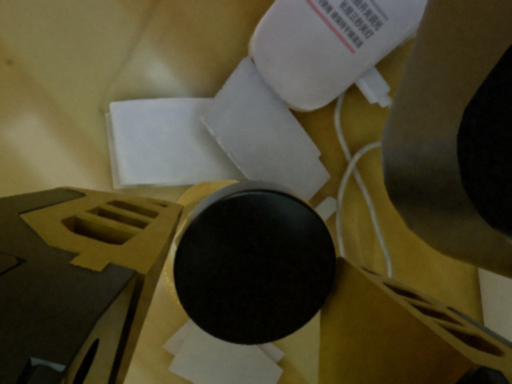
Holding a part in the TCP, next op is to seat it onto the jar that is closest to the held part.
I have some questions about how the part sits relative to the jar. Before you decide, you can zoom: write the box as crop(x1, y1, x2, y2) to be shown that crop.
crop(70, 114, 340, 384)
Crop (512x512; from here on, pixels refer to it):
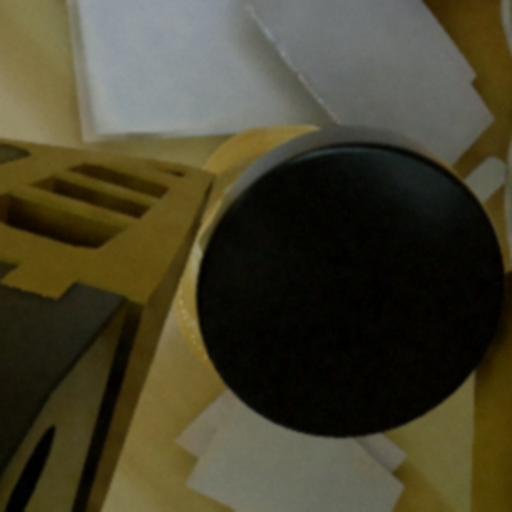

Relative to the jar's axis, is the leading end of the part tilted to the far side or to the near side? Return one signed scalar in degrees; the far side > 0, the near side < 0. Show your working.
If it were straight, the part would be seen about 22° from end-on
It's seen about 24° from end-on
Its back end leans 24 - 22 = 2° to the far side, so its leading end points to the near side
Answer: -2

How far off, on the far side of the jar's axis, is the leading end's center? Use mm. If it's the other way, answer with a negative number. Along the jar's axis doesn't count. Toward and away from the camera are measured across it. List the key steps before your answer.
Leading end at (346, 264), jar at (295, 290)
Gap along the axis ≈ 7.6 mm
Pushed straight on, it lands at (340, 249)
Its miss has a component of 28.4 px to the near side
Scale that way ≈ 5.04 px/mm
Offset = 28.4 / 5.04 = 5.6 mm
Answer: -5.6

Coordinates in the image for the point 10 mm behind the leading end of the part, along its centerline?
(352, 289)

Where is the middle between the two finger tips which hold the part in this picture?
(357, 244)

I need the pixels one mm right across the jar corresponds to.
5.4

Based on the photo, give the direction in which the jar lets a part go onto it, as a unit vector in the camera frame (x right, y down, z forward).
[-0.14, -0.18, 0.97]

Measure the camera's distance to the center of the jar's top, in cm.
12.3 cm

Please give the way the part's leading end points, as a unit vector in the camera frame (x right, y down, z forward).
[-0.11, -0.22, 0.97]

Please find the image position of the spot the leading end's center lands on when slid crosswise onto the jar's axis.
(297, 307)

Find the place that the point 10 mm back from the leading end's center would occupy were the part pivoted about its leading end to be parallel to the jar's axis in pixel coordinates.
(354, 286)
